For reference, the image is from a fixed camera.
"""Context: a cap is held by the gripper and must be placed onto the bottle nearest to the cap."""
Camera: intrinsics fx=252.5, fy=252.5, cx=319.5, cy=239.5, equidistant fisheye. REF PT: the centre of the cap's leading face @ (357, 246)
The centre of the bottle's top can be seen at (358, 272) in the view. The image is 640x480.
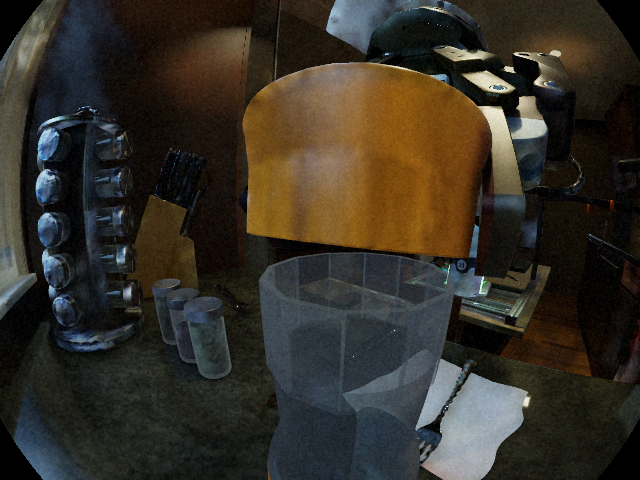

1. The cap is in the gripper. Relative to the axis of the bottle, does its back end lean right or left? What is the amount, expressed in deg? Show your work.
Leading end at (357, 246)
20 mm back along its center line: (365, 153)
If it were straight, that would be at (358, 149)
The difference has a component of 7.8 px right
At about 4.77 px/mm, that's 7.8 / 4.77 = 1.6 mm
Its back end leans asin(1.6 / 20) = 5° that way, so its leading end points left
So: right, 5 deg

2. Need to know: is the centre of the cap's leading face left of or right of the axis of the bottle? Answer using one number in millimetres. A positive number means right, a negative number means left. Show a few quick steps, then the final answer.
Leading end at (357, 246), bottle at (358, 272)
Gap along the axis ≈ 5.6 mm
Pushed straight on, it lands at (356, 272)
Its miss has a component of 1.6 px left
Scale that way ≈ 4.72 px/mm
Offset = 1.6 / 4.72 = 0.3 mm
So: -0.3

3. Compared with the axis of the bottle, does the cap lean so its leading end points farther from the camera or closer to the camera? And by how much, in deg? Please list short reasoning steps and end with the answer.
Leading end at (357, 246)
20 mm back along its center line: (365, 153)
If it were straight, that would be at (358, 149)
The difference has a component of 2.8 px farther from the camera
At about 0.89 px/mm, that's 2.8 / 0.89 = 3.1 mm
Its back end leans asin(3.1 / 20) = 9° that way, so its leading end points closer to the camera
So: closer, 9 deg
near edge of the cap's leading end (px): (359, 251)
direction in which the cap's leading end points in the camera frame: [-0.10, 0.99, 0.02]
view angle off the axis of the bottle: 74 deg
